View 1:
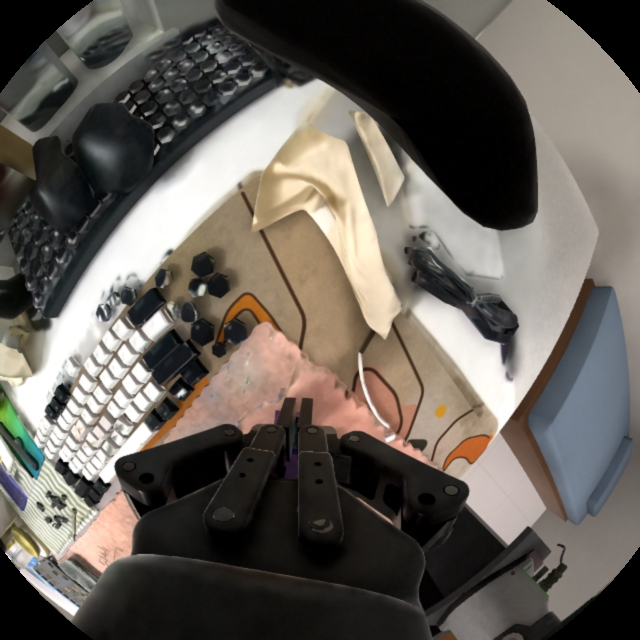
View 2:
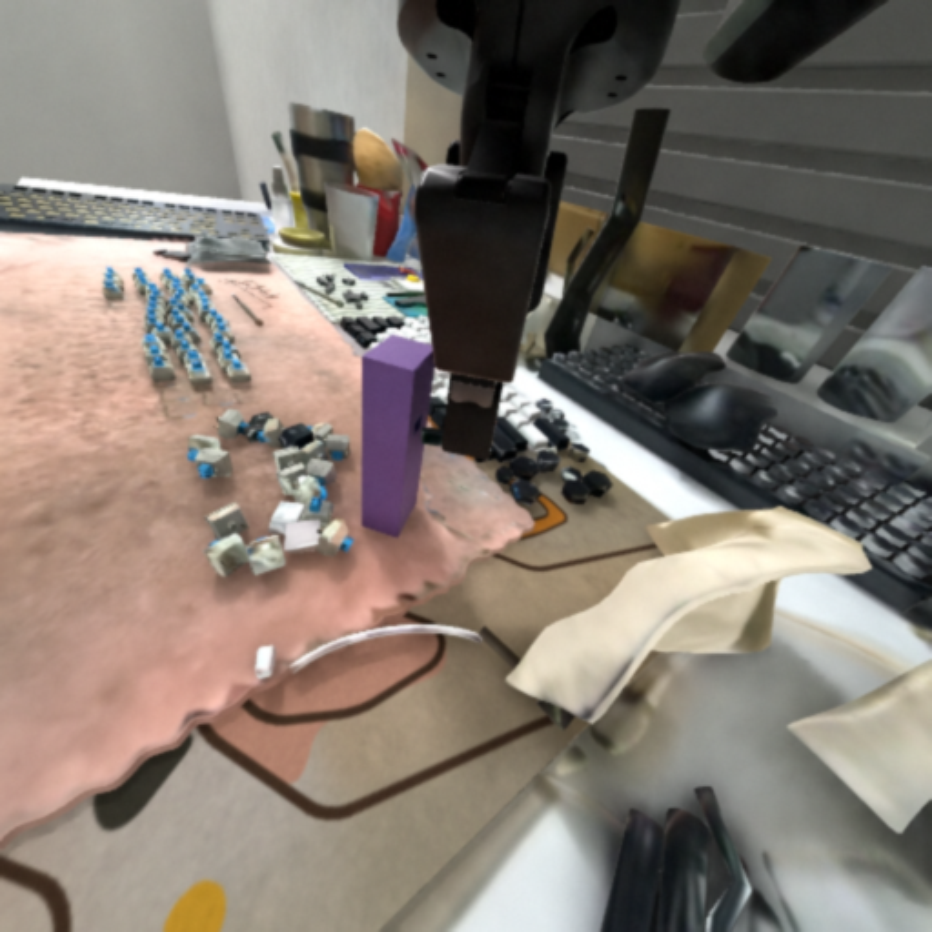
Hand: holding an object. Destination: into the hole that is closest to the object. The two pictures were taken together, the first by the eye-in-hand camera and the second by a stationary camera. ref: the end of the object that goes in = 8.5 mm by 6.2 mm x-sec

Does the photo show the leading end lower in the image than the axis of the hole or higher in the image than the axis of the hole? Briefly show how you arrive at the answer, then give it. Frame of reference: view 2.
Leading end at [420, 433], hole at [418, 424]
Gap along the axis ≈ 1.6 mm
Pushed straight in, it lands at [417, 433]
Its miss has a component of 8.1 px toward the bottom of the picture
Scale that way ≈ 2.12 px/mm
Offset = 8.1 / 2.12 = 3.8 mm
=> Lower
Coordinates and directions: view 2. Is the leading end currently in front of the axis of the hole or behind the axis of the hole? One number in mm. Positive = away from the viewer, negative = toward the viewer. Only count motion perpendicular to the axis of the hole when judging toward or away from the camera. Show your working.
View 2: leading end at [420, 433], hole at [418, 424]
View 1: leading end at [298, 446], hole at [298, 451]
Let g be the gap along the axis, d the offset away from view 2's camera, and s the offset downward in view 2
s ≈ 3.8 mm
In view 2 it looks 2.1 mm out along the axis: 0.97 g + 0.23 d = 2.1
In view 1 it looks -0.4 mm across the axis (right is positive): -0.87 d + 0.49 s = -0.4
Solving: g = 1.5 mm, d = 2.6 mm
=> 2.6
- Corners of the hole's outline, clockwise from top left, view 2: [422, 413], [420, 426], [413, 436], [415, 423]
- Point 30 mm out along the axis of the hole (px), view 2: [479, 443]
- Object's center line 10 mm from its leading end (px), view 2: [440, 437]
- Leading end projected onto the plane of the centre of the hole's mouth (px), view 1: [298, 448]
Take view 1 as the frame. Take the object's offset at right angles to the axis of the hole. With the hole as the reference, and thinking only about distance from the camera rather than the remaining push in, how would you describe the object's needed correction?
Closer to the camera
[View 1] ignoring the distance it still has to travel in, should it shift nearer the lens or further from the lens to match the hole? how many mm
nearer the lens, 4.6 mm
